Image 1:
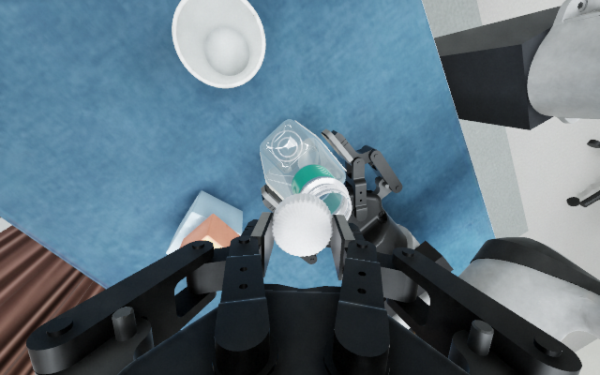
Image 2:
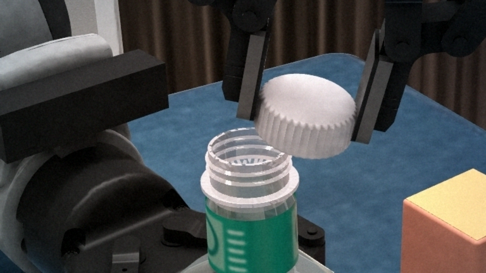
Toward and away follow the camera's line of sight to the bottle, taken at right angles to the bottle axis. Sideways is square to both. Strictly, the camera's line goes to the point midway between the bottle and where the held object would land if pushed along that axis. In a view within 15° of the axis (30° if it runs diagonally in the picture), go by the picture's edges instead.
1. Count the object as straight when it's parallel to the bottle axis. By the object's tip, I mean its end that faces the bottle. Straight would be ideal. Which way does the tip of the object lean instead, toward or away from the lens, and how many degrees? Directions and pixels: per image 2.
Away from the lens, 7°
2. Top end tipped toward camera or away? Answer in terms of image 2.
toward
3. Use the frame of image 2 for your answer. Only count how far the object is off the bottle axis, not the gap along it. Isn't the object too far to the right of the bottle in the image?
Yes
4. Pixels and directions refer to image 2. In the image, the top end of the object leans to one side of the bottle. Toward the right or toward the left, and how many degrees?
Toward the right, 12°
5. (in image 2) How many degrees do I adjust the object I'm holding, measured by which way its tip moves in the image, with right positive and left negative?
12°
